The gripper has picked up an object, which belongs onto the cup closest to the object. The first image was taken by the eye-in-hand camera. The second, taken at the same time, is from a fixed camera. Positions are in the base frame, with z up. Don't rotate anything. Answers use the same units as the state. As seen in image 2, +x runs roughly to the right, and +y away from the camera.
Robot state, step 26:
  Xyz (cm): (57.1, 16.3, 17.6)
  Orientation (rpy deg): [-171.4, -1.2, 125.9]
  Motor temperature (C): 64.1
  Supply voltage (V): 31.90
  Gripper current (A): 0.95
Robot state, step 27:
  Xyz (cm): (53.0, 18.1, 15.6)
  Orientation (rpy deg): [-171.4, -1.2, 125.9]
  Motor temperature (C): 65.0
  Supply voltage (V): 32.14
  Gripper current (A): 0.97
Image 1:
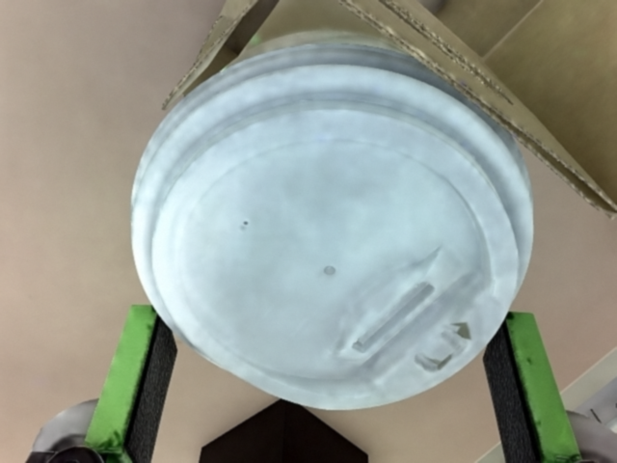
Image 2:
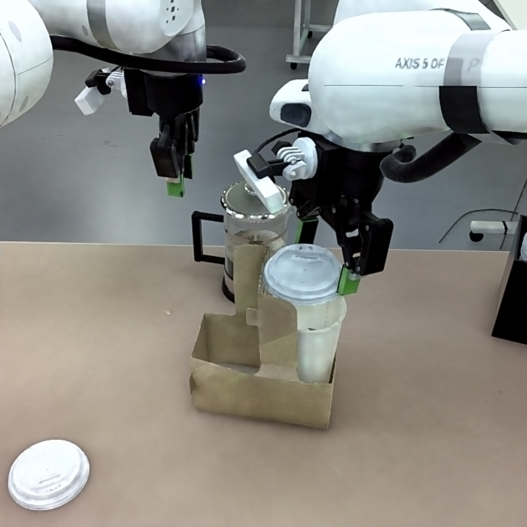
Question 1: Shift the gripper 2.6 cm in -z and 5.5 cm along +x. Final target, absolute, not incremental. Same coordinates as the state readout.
(58.5, 18.1, 13.0)

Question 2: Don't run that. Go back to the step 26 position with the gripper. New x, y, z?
(57.1, 16.3, 17.6)

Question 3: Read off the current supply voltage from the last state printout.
32.14 V
